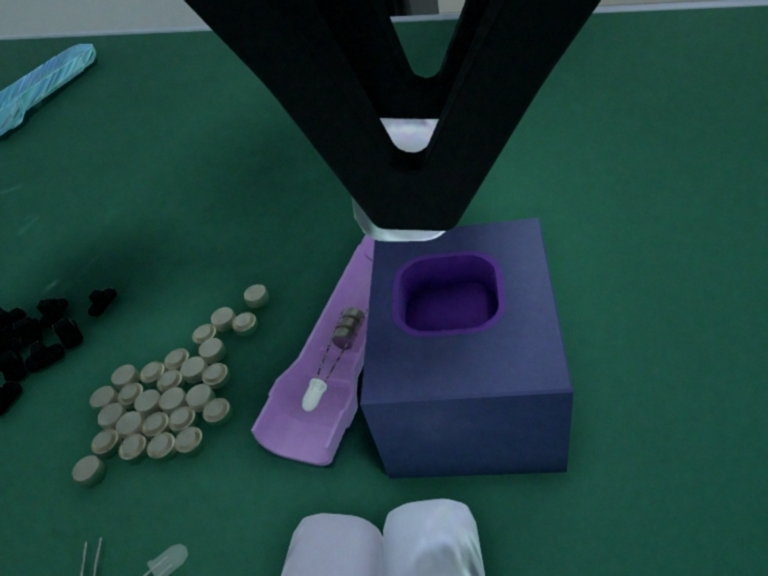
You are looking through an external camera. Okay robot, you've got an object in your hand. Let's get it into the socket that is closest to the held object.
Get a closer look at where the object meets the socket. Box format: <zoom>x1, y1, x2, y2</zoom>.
<zoom>280, 100, 590, 410</zoom>
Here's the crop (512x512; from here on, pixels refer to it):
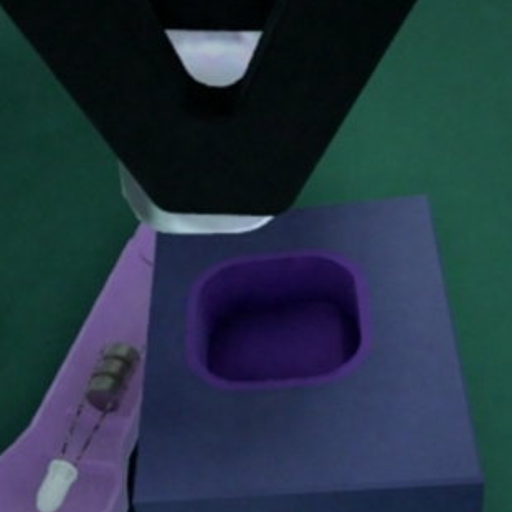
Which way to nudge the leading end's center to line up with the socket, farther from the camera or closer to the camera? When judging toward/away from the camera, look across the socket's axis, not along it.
Farther
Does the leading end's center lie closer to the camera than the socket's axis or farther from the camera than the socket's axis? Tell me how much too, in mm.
Closer, 2 mm
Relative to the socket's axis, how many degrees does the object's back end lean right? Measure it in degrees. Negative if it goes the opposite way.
7
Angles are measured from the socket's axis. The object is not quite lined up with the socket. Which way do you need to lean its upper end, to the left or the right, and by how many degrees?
To the left, 7°
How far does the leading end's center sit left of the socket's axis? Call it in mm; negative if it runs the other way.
6
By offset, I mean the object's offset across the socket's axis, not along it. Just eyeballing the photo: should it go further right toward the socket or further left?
It should go further right.
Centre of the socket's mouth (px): (276, 316)
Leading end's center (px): (207, 193)
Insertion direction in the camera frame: [0.18, 0.67, 0.72]
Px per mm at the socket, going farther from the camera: 5.2
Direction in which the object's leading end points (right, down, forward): [0.06, 0.68, 0.73]
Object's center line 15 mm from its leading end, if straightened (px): (185, 89)
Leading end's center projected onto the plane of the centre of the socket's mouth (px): (235, 333)
